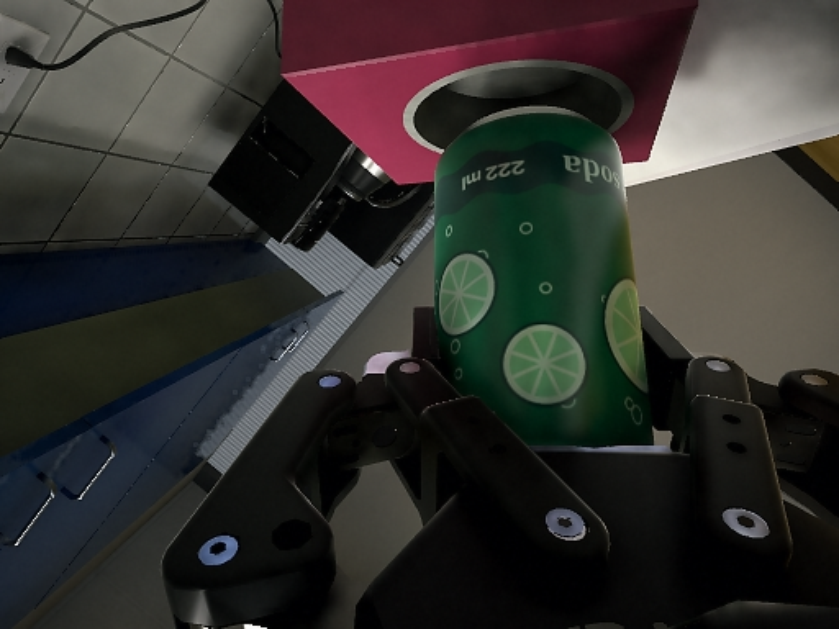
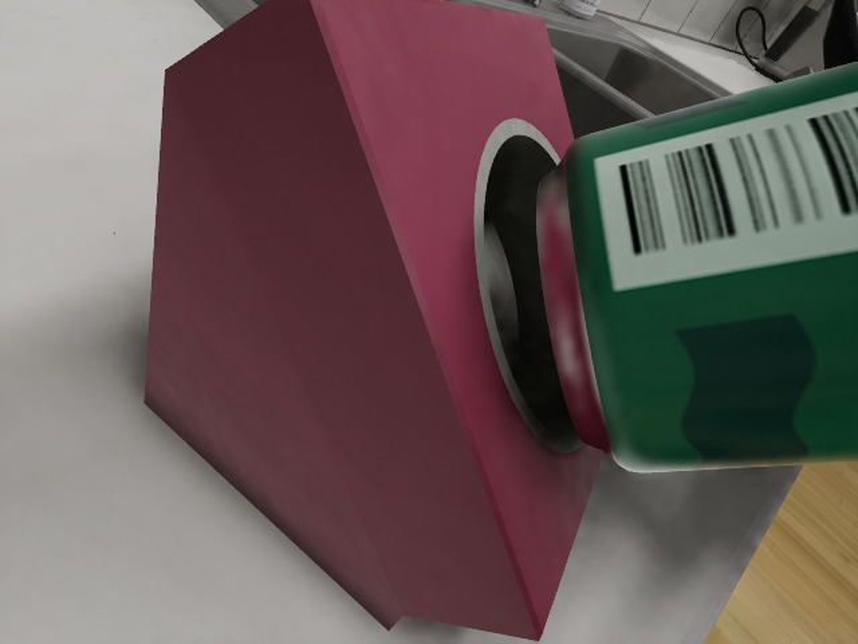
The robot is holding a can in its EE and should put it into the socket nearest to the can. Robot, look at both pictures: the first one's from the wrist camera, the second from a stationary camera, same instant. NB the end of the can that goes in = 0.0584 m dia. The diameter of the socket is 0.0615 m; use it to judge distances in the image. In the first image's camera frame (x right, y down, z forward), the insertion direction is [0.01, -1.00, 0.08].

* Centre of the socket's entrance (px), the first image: (514, 121)
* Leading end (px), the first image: (523, 153)
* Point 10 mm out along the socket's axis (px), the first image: (514, 153)
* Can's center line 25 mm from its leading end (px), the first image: (527, 222)
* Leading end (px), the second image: (565, 310)
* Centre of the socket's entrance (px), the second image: (554, 284)
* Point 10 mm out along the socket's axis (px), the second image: (603, 275)
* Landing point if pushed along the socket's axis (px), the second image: (538, 314)
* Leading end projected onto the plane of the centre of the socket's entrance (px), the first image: (523, 137)
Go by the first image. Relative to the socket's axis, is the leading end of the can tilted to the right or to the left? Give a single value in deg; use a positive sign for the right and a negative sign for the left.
-2.2
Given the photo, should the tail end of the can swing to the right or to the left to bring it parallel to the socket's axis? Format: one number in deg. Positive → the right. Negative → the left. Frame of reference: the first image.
-2.2
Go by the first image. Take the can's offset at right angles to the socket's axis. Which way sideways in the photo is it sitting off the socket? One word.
right
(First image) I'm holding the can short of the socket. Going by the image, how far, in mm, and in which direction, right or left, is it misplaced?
2.8 mm, right
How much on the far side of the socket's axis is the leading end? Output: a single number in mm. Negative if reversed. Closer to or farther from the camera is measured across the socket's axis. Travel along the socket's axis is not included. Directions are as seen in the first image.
12.6
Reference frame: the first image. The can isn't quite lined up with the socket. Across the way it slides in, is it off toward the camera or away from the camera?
away
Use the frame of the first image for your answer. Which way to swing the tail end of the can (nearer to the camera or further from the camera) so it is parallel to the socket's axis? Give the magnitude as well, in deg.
11.8° further
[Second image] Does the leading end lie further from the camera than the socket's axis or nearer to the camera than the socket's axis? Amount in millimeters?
11.7 mm nearer
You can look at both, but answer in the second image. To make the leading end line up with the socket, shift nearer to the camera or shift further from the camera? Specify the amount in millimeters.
11.7 mm further
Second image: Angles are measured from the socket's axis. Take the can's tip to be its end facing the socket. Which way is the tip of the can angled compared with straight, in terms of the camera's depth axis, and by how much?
Toward the camera, 12.0°
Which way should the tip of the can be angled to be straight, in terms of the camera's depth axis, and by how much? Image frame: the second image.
Away from the camera, 12.0°
